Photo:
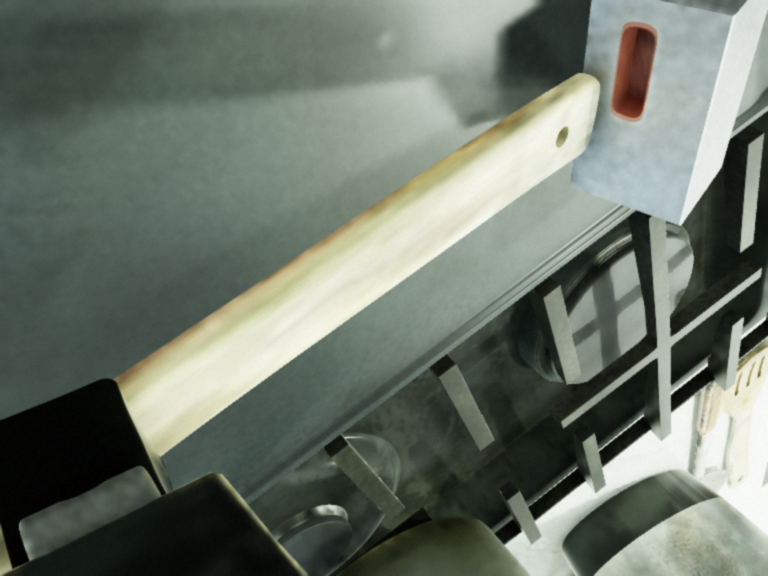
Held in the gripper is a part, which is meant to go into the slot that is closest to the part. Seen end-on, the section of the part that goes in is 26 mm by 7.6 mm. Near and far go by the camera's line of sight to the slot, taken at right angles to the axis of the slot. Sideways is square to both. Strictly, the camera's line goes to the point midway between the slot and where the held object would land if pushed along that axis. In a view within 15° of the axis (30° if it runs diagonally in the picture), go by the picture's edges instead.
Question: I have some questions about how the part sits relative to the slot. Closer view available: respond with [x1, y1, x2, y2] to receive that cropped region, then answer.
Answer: [320, 0, 710, 390]
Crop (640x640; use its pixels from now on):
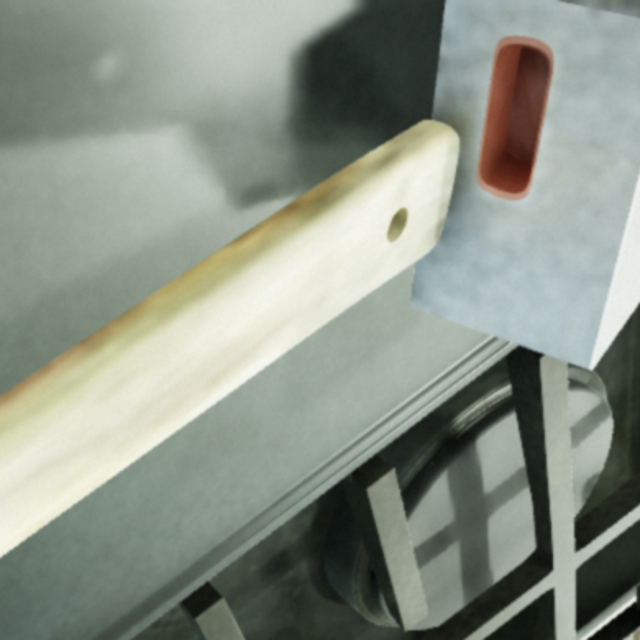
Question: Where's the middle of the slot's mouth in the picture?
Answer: [513, 121]
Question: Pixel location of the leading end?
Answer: [438, 179]
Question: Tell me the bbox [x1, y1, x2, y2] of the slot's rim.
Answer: [480, 43, 549, 193]
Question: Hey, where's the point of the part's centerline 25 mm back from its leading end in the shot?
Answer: [366, 231]
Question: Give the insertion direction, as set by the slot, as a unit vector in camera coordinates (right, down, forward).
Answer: [0.60, -0.61, 0.52]
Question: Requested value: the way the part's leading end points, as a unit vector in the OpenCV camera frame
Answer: [0.64, -0.49, 0.58]
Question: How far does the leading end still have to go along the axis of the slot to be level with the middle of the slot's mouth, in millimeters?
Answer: 2 mm
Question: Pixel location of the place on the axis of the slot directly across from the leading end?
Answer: [508, 126]
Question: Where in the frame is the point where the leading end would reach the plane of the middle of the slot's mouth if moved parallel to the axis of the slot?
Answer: [443, 174]
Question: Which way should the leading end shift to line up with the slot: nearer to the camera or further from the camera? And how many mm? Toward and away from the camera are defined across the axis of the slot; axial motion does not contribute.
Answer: 18 mm nearer
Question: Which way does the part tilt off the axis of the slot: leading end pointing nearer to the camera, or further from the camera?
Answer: further
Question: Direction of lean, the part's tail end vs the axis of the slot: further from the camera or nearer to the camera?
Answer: nearer
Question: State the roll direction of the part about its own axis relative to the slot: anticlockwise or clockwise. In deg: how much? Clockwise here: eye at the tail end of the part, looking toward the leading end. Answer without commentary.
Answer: 1° clockwise
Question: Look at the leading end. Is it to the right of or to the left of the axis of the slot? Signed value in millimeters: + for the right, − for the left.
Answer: -3
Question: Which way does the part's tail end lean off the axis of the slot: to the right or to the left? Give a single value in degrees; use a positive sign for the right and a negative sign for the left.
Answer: -6
